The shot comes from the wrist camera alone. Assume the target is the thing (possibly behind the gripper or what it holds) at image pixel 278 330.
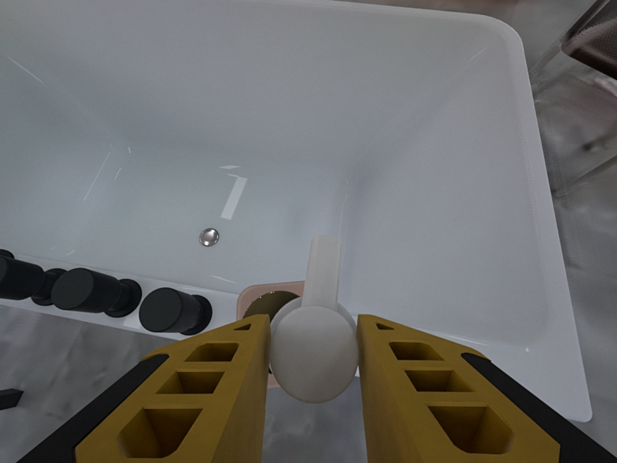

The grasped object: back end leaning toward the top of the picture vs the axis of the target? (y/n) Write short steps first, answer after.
Leading end at (313, 343)
30 mm back along its center line: (313, 349)
If it were straight, that would be at (313, 346)
The difference has a component of 2.9 px toward the bottom of the picture
At about 3.26 px/mm, that's 2.9 / 3.26 = 0.9 mm
Its back end leans asin(0.9 / 30) = 2° that way, so its leading end points toward the top of the picture
=> No
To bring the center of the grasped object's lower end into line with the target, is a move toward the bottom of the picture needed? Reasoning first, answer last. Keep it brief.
Leading end at (313, 343), target at (278, 330)
Gap along the axis ≈ 18.5 mm
Pushed straight on, it lands at (312, 342)
Its miss has a component of 12.4 px toward the bottom of the picture
Scale that way ≈ 2.1 px/mm
Offset = 12.4 / 2.1 = 5.9 mm
=> No
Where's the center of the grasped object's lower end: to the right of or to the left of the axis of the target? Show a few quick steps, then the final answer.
Leading end at (313, 343), target at (278, 330)
Gap along the axis ≈ 18.5 mm
Pushed straight on, it lands at (312, 342)
Its miss has a component of 34.7 px to the right
Scale that way ≈ 1.94 px/mm
Offset = 34.7 / 1.94 = 17.9 mm
=> Right
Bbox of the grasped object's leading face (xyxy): [266, 295, 360, 398]
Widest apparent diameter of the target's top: 85 px
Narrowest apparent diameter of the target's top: 78 px
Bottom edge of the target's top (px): (276, 375)
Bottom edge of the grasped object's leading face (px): (313, 398)
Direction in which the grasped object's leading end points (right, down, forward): [0.01, 0.34, 0.94]
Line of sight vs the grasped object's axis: 3°
